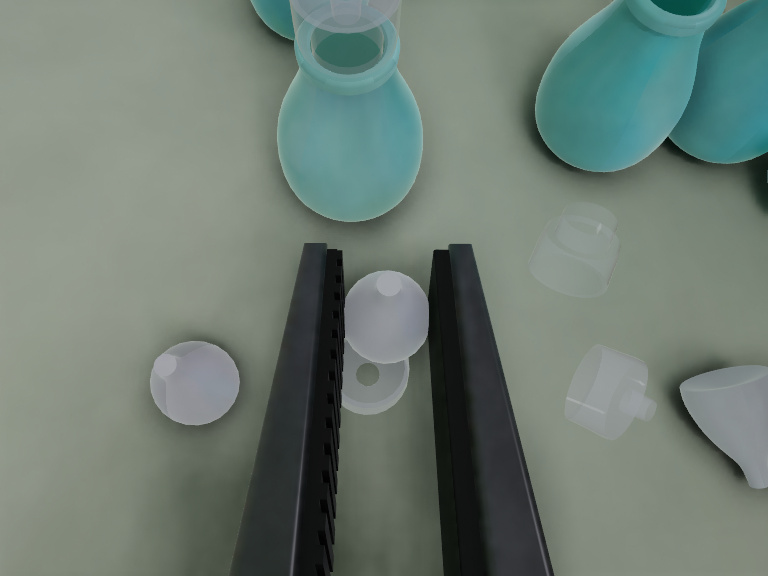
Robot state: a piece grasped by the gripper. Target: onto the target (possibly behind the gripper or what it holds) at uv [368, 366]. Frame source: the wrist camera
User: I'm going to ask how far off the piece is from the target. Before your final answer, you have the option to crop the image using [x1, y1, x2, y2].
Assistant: [230, 190, 520, 480]
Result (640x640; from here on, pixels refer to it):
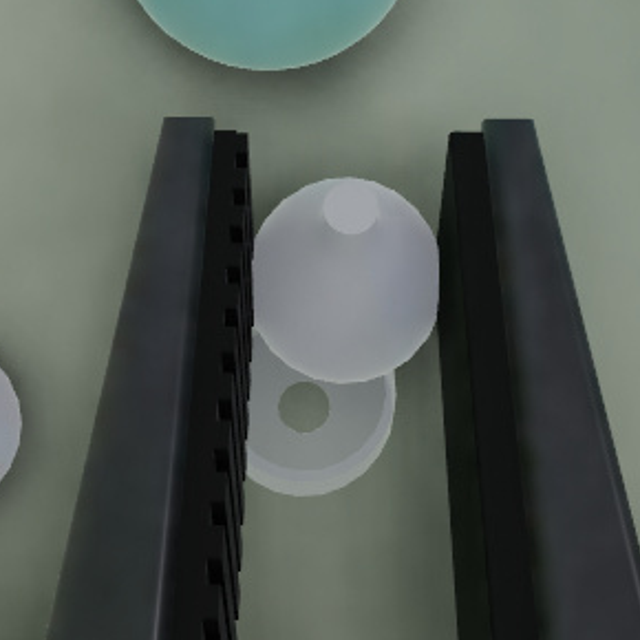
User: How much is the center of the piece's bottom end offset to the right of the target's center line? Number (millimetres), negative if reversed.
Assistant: +4
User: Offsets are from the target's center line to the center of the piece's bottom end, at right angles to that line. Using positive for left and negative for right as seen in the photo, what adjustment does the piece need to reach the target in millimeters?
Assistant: +4 mm
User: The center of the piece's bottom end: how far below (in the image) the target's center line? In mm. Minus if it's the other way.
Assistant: -9
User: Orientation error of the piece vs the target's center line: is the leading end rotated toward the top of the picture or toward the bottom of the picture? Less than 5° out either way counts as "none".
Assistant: none
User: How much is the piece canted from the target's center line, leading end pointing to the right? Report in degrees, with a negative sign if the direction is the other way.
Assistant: +1
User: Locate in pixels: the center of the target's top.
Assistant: (305, 388)
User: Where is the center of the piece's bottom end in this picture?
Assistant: (344, 289)
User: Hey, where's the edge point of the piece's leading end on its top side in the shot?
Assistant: (343, 198)
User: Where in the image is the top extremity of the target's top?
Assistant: (306, 299)
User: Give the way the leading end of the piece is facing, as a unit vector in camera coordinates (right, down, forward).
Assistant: [-0.02, 0.32, 0.95]
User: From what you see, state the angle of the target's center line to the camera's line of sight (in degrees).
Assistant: 11°
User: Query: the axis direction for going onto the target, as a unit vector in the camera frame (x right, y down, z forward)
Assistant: [-0.04, 0.32, 0.95]
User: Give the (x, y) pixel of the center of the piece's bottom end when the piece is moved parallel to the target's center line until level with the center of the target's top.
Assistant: (341, 306)
